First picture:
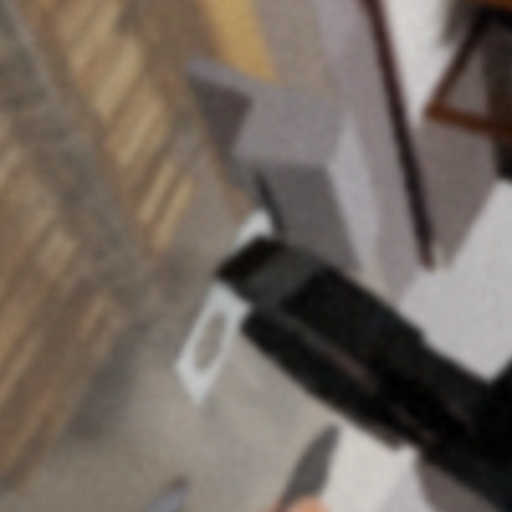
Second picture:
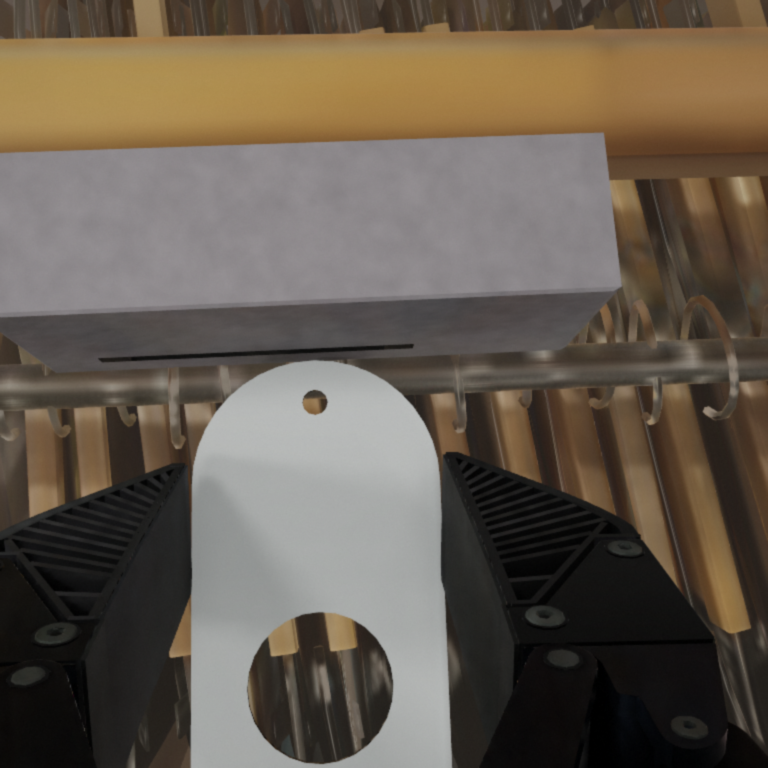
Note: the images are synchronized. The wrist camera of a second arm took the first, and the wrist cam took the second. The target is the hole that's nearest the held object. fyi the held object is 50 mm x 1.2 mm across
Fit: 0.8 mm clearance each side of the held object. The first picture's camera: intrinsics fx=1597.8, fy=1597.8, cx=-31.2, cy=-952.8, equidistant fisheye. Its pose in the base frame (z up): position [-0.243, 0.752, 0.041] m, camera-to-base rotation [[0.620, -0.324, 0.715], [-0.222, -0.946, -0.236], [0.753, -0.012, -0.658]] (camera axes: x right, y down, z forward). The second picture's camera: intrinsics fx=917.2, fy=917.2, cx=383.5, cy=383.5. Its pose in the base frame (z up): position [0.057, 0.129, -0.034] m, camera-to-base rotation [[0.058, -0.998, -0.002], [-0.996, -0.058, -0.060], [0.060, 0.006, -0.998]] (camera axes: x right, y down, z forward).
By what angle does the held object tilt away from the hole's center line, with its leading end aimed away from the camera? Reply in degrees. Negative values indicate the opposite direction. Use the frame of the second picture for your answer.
-3
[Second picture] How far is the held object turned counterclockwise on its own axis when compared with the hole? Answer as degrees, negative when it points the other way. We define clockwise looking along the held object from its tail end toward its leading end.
0
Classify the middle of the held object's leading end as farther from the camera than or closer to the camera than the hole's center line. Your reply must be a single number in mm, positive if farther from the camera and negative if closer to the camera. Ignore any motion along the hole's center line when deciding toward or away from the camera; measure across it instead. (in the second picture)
2.3
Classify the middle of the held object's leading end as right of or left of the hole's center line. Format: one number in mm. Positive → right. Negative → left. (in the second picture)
11.4
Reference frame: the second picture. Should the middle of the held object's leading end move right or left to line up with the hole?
Left
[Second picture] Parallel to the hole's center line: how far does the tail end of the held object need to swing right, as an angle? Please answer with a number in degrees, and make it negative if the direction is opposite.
1
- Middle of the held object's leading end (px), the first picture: [267, 217]
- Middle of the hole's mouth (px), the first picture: [270, 204]
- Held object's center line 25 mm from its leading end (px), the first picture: [245, 264]
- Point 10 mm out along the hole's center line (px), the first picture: [262, 223]
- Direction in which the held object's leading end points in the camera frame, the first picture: [0.46, -0.39, 0.80]
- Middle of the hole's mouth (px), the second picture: [257, 353]
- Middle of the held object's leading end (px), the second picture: [314, 360]
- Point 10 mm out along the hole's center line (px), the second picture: [259, 401]
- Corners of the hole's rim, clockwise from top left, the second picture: [127, 357], [384, 345], [384, 349], [131, 360]
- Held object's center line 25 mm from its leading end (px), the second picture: [316, 482]
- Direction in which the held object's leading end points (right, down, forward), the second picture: [-0.03, -0.99, 0.17]
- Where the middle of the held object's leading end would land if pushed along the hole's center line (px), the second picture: [314, 354]
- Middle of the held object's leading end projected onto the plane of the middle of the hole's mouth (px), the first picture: [268, 214]
